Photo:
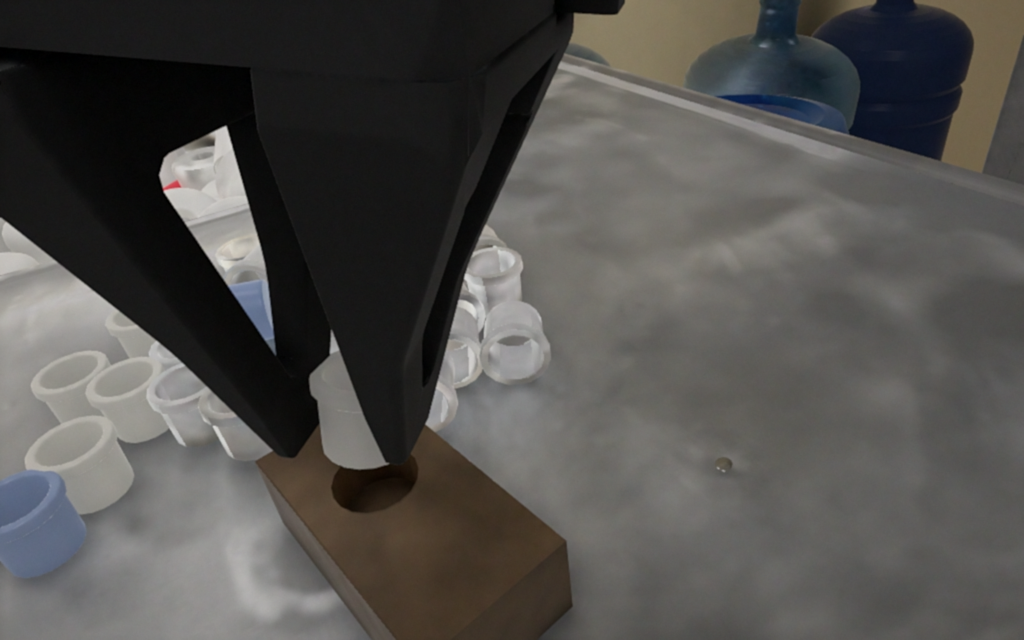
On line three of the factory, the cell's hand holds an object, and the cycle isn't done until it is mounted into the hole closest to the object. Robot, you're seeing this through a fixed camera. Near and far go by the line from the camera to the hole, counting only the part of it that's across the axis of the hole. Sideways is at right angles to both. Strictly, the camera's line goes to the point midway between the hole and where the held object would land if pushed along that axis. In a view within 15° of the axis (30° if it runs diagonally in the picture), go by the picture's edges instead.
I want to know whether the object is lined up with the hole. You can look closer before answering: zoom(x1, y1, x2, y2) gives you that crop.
zoom(270, 370, 460, 560)
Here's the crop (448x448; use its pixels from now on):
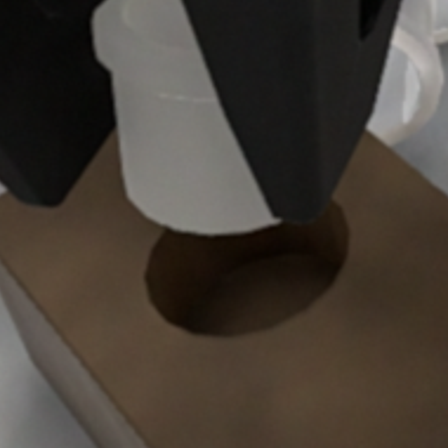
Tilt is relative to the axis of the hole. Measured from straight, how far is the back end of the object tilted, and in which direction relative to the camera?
5°, away from the camera
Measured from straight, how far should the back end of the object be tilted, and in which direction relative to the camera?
5°, toward the camera
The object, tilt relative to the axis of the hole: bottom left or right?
Left
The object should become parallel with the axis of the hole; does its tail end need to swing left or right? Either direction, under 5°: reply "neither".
Left
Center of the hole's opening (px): (247, 253)
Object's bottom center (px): (227, 175)
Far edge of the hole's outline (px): (226, 186)
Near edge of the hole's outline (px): (271, 328)
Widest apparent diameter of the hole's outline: 213 px
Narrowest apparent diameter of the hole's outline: 146 px
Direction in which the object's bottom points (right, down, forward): [-0.06, 0.91, 0.42]
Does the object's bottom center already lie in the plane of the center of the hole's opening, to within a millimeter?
No
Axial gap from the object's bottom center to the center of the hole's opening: 9.6 mm
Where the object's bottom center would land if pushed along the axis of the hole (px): (252, 253)
